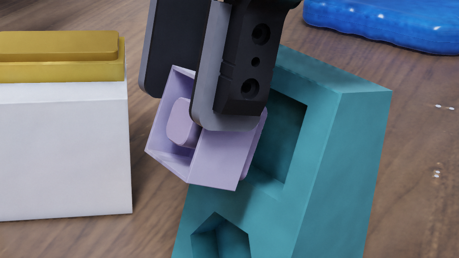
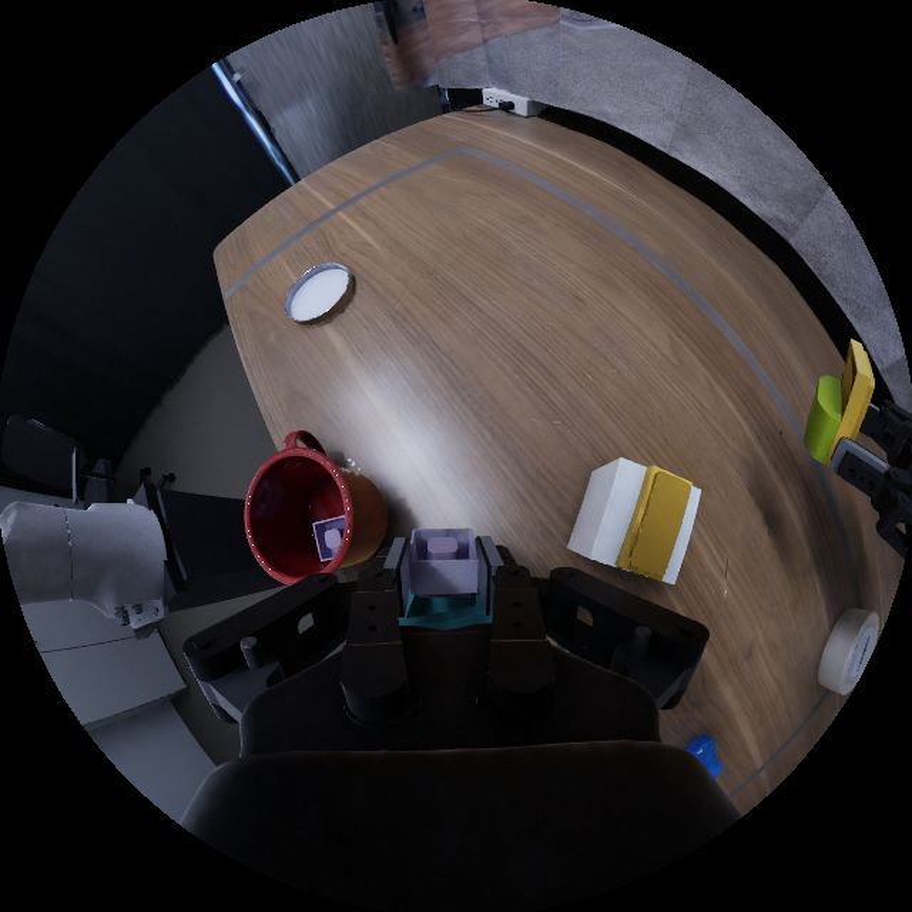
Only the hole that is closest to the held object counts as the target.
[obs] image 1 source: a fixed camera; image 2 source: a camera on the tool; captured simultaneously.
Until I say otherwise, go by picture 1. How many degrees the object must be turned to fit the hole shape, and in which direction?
4.9° clockwise
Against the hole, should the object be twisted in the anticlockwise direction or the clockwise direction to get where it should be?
clockwise
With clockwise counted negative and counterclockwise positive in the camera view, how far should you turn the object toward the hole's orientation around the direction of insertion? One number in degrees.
-4.9°
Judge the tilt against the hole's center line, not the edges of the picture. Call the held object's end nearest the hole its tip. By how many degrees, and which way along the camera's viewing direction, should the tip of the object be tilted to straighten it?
9.8° away from the camera
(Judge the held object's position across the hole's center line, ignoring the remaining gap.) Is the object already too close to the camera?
No
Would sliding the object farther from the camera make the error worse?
Yes
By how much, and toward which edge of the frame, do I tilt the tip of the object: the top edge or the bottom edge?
15.5° toward the top edge
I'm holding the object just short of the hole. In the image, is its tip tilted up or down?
Down
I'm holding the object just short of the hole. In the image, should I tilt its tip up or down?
Up
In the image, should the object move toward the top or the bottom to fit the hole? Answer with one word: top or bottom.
bottom
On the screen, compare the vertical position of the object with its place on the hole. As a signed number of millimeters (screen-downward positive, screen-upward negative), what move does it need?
+1 mm
